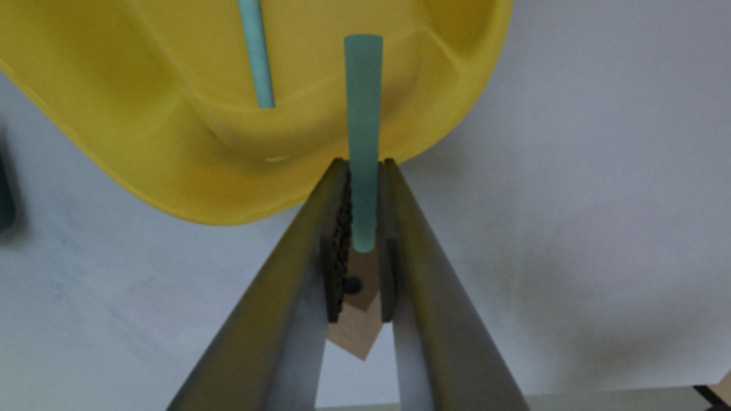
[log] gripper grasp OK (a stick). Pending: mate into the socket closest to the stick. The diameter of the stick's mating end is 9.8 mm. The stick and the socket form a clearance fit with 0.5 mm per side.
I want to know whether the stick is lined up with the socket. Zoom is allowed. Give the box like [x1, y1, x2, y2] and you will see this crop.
[240, 140, 460, 360]
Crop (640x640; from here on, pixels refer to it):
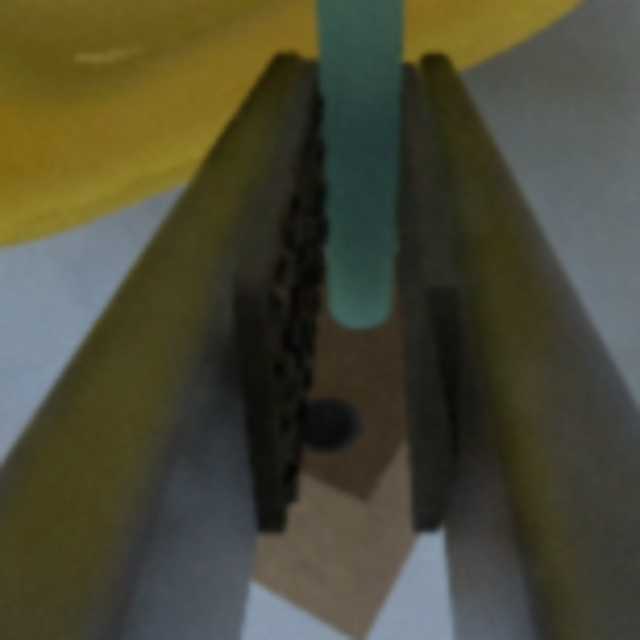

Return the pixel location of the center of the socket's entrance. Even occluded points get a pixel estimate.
(325, 424)

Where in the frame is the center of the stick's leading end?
(360, 309)

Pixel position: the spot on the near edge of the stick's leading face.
(361, 330)

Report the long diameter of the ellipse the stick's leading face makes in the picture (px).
62 px

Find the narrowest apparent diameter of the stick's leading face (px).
40 px

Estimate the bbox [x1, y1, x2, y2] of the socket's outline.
[295, 402, 354, 448]

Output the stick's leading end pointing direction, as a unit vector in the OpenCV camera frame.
[0.00, 0.87, 0.49]

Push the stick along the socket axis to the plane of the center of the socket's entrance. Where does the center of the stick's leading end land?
(358, 458)

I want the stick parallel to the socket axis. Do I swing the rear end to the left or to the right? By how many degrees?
Right, 1 deg

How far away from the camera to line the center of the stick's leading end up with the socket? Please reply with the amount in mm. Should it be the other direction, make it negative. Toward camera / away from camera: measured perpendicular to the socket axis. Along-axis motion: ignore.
7.7

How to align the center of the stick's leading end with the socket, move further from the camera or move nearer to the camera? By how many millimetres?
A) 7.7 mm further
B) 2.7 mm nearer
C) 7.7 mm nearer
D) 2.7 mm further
A

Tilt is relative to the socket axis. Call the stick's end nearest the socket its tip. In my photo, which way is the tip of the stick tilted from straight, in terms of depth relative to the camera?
Away from the camera

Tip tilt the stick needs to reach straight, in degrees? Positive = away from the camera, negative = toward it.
-2°

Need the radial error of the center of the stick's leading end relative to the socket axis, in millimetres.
9.7 mm
